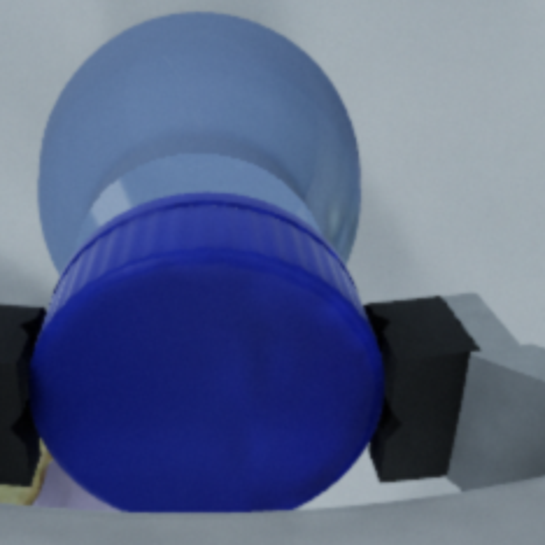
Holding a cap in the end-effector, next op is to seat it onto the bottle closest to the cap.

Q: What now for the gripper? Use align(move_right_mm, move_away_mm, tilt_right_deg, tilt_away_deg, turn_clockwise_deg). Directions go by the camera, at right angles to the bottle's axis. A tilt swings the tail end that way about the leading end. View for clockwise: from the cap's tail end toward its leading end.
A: align(0.0, -6.7, 1, -5, 0)
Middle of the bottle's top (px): (203, 276)
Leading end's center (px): (205, 333)
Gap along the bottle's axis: 4.5 mm
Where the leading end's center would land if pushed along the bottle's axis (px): (204, 320)
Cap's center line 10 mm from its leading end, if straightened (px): (206, 367)
